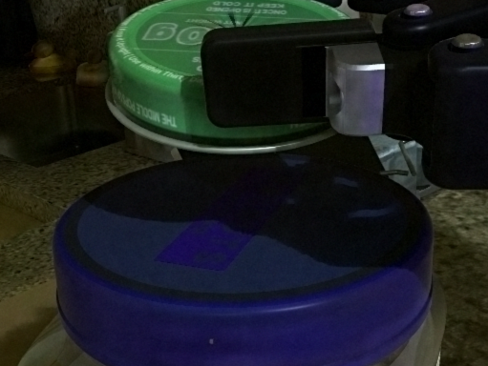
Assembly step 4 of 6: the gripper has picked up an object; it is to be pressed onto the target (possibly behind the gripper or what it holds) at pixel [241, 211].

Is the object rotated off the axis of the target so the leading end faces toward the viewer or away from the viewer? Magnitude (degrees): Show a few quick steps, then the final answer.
Leading end at (238, 86)
10 mm back along its center line: (237, 54)
If it were straight, that would be at (236, 51)
The difference has a component of 1.5 px toward the viewer
At about 0.7 px/mm, that's 1.5 / 0.7 = 2.1 mm
Its top leans asin(2.1 / 10) = 12° that way, so its leading end points away from the viewer
Answer: 12 degrees away
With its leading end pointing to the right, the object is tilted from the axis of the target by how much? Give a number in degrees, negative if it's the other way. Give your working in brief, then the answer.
Leading end at (238, 86)
10 mm back along its center line: (237, 54)
If it were straight, that would be at (236, 51)
The difference has a component of 0.9 px to the right
At about 3.6 px/mm, that's 0.9 / 3.6 = 0.2 mm
Its top leans asin(0.2 / 10) = 1° that way, so its leading end points to the left
Answer: -1
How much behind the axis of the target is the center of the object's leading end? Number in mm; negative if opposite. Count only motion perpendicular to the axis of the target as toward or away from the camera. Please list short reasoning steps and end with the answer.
Leading end at (238, 86), target at (241, 211)
Gap along the axis ≈ 38.8 mm
Pushed straight on, it lands at (243, 211)
Its miss has a component of 0.3 px toward the viewer
Scale that way ≈ 1.31 px/mm
Offset = 0.3 / 1.31 = 0.2 mm
Answer: -0.2
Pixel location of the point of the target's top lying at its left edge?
(57, 218)
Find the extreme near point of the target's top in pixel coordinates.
(245, 307)
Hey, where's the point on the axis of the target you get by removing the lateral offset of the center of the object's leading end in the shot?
(236, 86)
